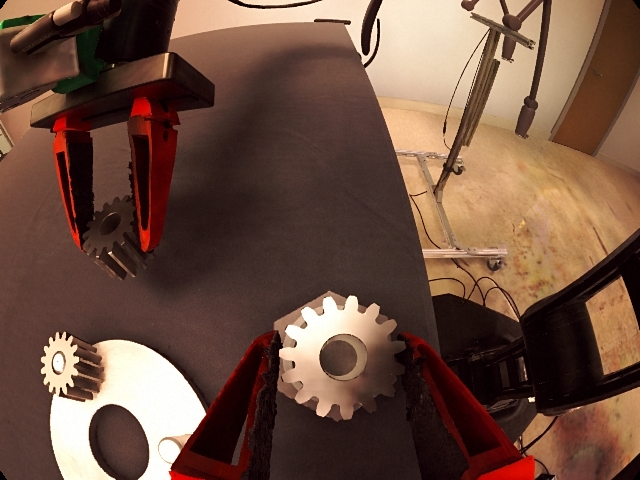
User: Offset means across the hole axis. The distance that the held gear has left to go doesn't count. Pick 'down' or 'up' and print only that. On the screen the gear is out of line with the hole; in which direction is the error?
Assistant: down

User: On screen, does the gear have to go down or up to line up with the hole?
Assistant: Up

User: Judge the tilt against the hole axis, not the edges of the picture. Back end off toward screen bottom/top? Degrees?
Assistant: Toward screen bottom, 10°

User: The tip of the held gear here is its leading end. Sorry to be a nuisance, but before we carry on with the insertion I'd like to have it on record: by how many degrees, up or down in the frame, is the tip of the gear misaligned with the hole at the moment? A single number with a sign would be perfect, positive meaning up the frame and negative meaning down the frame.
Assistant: +10°

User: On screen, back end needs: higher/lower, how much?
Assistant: Higher, 10°
